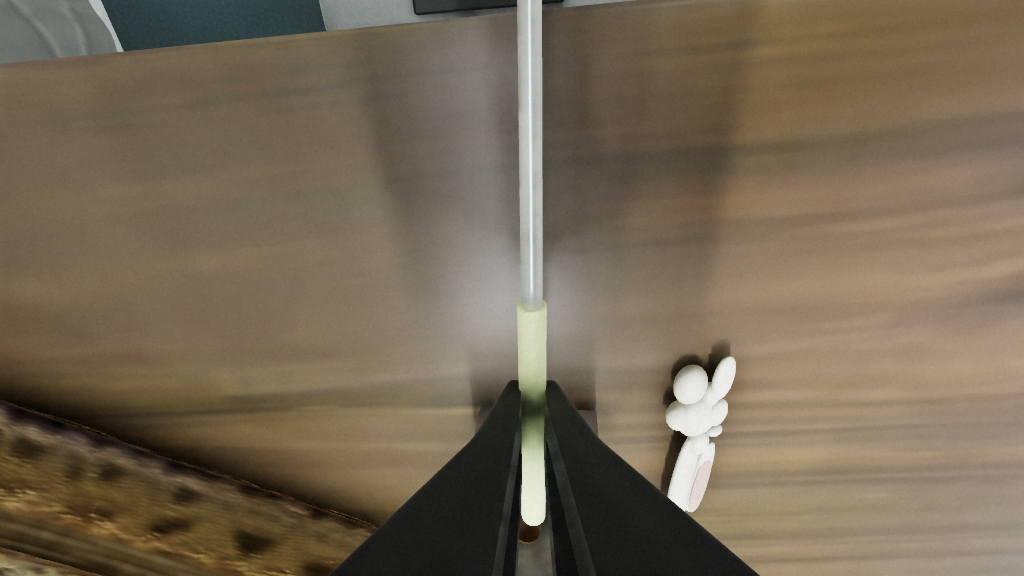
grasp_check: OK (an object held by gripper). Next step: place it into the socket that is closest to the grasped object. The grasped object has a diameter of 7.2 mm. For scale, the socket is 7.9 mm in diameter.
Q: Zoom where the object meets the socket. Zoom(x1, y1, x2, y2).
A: zoom(480, 440, 600, 560)
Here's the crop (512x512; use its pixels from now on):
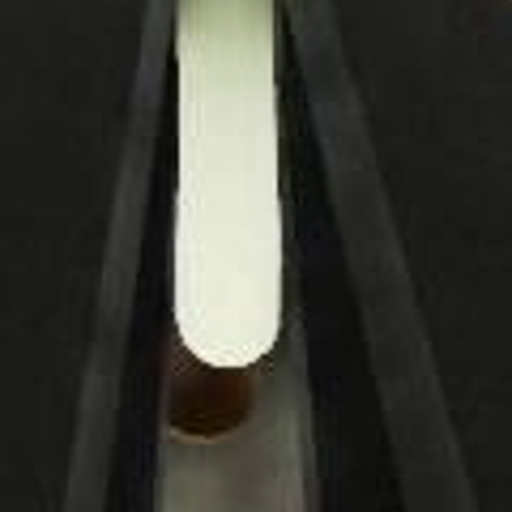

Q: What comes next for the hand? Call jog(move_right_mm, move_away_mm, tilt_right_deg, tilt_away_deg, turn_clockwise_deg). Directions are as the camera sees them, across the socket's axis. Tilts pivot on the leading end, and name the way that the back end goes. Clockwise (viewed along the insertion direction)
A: jog(-1.8, 0.2, 0, 4, 0)

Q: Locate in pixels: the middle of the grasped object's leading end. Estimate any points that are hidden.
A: (228, 332)

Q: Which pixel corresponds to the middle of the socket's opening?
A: (203, 384)

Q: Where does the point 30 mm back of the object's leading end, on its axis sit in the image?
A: (225, 65)

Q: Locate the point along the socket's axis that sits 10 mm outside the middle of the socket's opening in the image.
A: (201, 298)

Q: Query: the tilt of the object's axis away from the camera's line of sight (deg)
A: 30 degrees

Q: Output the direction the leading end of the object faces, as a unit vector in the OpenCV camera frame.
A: [0.03, 0.84, 0.54]

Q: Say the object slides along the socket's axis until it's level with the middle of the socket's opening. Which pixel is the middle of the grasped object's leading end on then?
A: (228, 387)
